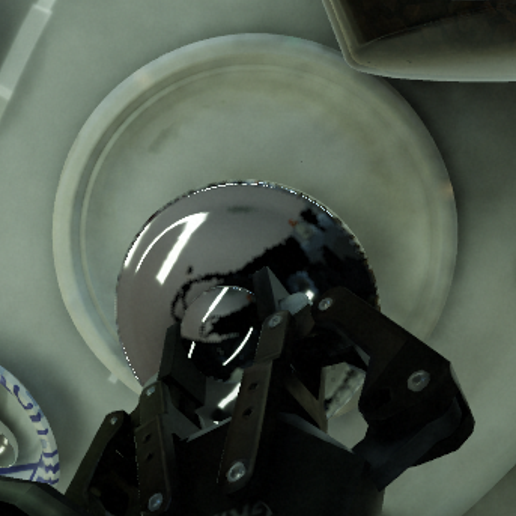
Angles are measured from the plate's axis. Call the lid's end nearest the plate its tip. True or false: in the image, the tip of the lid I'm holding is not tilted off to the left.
True
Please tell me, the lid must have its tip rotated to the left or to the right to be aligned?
To the left.
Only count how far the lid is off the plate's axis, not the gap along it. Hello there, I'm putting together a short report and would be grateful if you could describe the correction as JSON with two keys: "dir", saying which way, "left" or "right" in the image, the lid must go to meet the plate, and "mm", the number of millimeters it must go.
{"dir": "right", "mm": 3}
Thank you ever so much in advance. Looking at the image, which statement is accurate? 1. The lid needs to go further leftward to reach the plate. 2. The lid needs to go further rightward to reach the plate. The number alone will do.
2
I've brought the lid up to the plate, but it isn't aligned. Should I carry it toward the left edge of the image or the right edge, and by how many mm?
The right edge, 3 mm
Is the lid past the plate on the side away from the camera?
Yes
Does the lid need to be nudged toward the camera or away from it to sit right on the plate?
Toward it
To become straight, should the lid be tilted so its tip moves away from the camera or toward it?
It should be tilted so its tip moves toward the camera.
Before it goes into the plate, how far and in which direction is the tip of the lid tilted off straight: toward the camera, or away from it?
7° away from the camera
